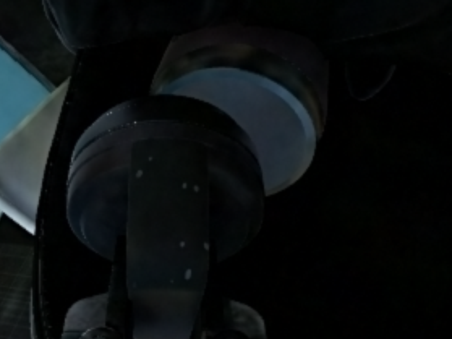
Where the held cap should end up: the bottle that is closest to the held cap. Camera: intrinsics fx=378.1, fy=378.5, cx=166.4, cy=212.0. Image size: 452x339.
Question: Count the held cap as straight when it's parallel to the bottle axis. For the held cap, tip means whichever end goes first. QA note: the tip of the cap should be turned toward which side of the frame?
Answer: Right
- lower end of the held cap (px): (166, 160)
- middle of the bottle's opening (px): (225, 144)
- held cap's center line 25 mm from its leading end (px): (165, 208)
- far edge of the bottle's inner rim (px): (207, 190)
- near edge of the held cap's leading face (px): (179, 95)
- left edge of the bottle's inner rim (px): (152, 123)
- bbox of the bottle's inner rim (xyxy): [152, 77, 306, 194]
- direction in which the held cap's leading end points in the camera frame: [0.01, -0.82, 0.57]
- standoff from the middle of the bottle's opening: 20.8 mm
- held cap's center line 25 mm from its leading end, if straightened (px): (149, 205)
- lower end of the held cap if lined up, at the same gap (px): (217, 177)
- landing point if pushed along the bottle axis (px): (177, 129)
